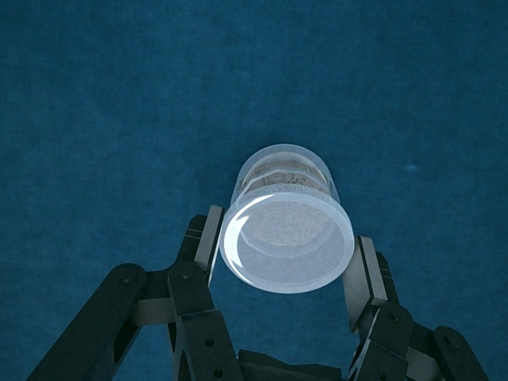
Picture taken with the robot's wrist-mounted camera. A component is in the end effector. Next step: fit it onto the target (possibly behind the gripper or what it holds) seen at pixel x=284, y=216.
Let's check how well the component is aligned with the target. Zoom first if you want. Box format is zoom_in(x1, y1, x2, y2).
zoom_in(120, 80, 380, 340)
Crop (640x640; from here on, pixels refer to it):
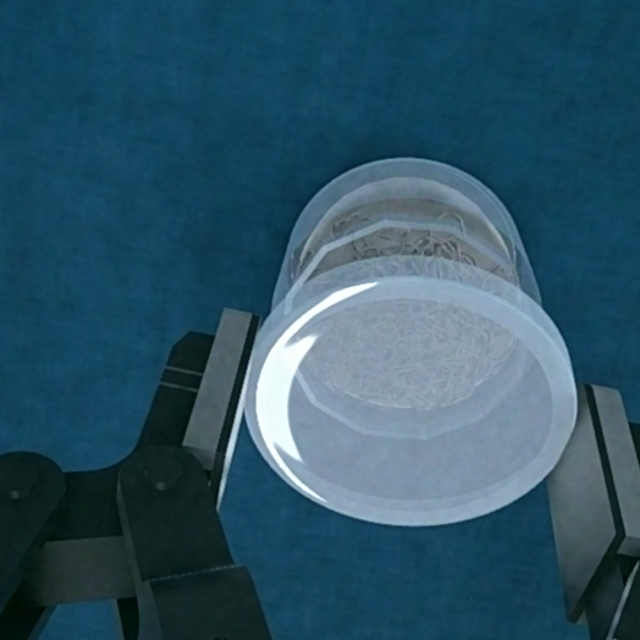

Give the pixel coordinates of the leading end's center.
(407, 389)

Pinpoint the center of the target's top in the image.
(405, 336)

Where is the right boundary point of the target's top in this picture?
(533, 332)

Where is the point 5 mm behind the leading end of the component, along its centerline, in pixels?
(407, 407)

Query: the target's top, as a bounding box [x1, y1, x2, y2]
[282, 220, 530, 439]

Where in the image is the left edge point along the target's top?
(281, 339)

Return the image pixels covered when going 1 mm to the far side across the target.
4.1

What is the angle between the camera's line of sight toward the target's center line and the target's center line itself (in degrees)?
28.6°

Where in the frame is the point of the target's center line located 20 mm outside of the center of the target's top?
(407, 385)

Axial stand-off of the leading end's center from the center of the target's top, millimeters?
25.6 mm

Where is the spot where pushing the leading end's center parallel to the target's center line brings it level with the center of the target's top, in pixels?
(405, 325)

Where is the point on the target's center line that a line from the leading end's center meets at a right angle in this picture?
(407, 401)

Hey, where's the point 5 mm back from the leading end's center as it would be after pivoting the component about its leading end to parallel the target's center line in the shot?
(408, 404)

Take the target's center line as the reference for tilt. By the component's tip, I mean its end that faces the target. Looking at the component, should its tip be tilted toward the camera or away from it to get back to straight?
away

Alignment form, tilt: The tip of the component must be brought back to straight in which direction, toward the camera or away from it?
The tip must be brought back 9.5° away from the camera.

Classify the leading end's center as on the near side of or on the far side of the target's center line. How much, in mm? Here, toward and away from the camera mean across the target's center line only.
near side, 2.6 mm

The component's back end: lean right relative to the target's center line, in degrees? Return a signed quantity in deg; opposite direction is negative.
-2.0

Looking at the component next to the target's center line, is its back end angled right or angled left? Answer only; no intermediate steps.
left

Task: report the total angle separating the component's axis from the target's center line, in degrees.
9.7°
